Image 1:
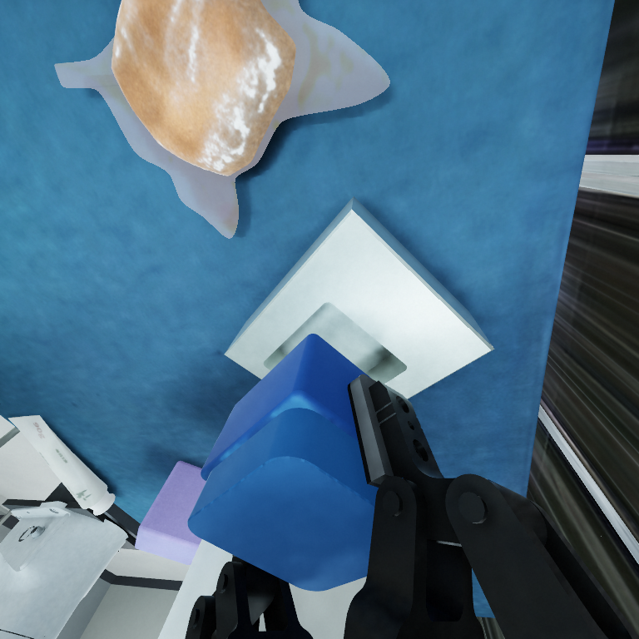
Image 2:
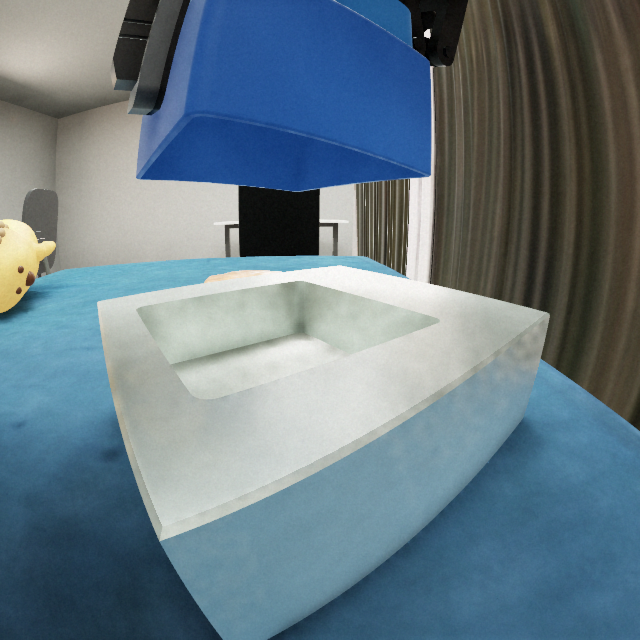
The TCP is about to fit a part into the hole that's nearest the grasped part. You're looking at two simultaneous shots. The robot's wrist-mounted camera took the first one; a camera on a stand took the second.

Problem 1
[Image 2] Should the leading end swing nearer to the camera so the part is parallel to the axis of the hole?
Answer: No

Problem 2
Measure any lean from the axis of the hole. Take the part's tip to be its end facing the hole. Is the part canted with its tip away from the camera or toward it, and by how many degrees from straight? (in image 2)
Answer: Tip toward the camera, 4°

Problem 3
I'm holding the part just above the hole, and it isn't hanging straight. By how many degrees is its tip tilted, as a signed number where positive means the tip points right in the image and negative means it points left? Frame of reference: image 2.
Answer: -3°

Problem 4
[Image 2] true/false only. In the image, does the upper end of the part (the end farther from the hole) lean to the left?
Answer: false

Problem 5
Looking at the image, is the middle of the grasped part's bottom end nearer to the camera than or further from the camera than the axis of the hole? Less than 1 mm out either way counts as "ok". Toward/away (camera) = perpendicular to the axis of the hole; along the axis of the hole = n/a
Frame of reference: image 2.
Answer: Further

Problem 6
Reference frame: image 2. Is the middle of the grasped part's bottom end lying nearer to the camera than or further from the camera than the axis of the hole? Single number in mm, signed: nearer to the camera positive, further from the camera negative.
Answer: -6.5
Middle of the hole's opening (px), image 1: [332, 365]
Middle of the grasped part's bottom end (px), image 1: [319, 410]
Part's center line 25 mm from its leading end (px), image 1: [313, 455]
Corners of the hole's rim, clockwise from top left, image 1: [261, 364], [327, 299], [409, 367], [335, 415]
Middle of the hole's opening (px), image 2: [273, 313]
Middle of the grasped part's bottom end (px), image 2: [268, 168]
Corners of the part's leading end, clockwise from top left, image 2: [188, 110], [436, 177], [297, 192], [134, 180]
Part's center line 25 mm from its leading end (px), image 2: [274, 89]
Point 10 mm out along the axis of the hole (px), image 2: [272, 277]
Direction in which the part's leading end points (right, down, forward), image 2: [-0.05, 0.97, 0.23]
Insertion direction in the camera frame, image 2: [-0.01, 0.95, 0.31]
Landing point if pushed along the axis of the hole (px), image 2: [269, 306]
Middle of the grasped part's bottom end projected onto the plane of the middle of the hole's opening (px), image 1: [327, 358]

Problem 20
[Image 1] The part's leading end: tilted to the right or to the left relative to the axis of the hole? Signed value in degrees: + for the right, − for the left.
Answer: -1

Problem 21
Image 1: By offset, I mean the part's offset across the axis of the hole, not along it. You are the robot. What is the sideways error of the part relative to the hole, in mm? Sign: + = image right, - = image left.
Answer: -3.5 mm

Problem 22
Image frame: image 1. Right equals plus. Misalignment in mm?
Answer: -3.5 mm
